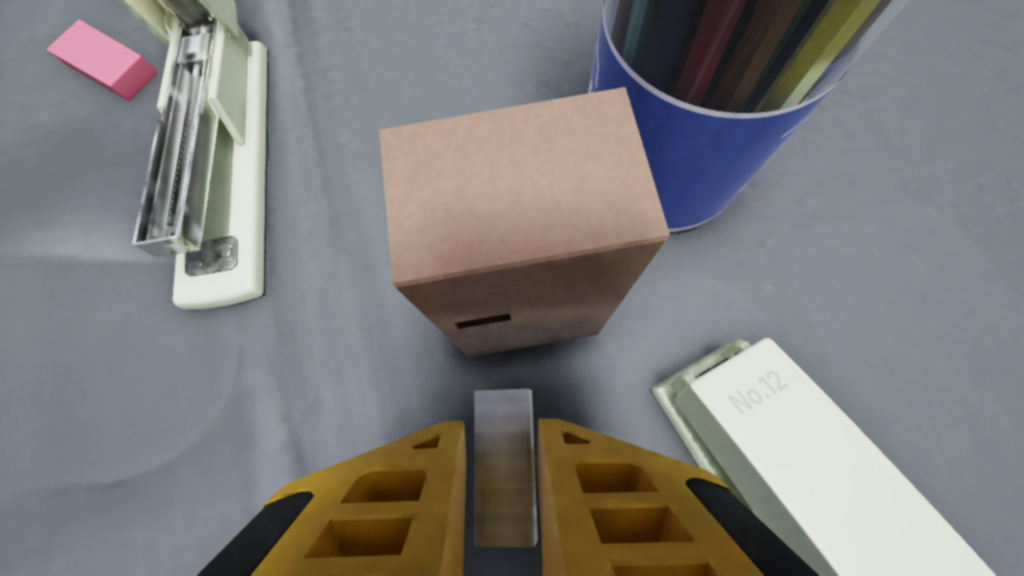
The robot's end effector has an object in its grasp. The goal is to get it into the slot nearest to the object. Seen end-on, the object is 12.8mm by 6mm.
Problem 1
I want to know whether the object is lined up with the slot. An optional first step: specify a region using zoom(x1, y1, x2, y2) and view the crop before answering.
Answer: zoom(330, 216, 690, 576)
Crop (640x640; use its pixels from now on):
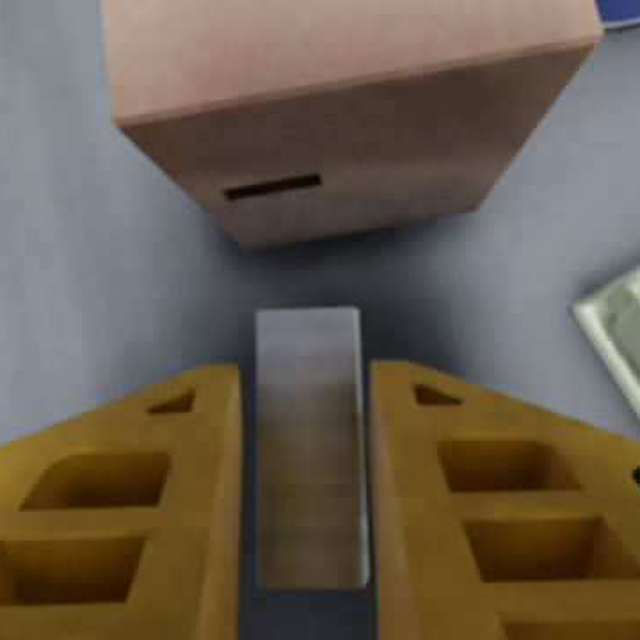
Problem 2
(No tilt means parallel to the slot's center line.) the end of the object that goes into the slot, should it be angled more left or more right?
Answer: left
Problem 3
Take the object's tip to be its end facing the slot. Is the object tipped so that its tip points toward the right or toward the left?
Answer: Its tip points toward the right.
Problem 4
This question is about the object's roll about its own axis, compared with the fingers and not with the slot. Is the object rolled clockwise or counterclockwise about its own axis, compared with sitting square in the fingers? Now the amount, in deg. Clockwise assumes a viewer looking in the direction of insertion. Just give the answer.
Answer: 11 degrees counterclockwise
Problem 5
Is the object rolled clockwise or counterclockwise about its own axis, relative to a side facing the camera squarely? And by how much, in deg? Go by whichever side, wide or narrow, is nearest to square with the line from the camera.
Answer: 10 degrees counterclockwise
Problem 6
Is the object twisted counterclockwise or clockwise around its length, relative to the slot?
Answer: counterclockwise
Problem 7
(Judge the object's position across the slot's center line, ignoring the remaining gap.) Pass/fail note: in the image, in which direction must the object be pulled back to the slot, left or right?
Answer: Left
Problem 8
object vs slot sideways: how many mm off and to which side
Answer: 2.2 mm, right
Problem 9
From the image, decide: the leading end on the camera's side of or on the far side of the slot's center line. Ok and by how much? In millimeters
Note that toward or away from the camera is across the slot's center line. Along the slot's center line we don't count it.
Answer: 0.3 mm to the far side
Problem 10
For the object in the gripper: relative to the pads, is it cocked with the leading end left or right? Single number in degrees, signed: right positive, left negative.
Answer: -1
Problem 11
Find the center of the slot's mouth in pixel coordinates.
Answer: [272, 187]
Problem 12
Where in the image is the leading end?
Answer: [307, 310]
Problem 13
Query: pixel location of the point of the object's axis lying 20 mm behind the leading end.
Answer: [311, 476]
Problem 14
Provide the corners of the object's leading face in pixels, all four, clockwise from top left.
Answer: [254, 310], [353, 306], [358, 310], [265, 313]
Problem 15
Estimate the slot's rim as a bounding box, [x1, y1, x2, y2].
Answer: [219, 173, 322, 200]
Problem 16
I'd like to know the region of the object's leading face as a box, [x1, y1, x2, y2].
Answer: [254, 306, 358, 313]
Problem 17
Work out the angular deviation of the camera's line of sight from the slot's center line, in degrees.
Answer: 76
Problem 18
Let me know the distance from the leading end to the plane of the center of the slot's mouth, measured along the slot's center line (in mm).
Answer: 17.1
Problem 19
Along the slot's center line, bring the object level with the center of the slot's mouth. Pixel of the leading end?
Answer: [288, 185]
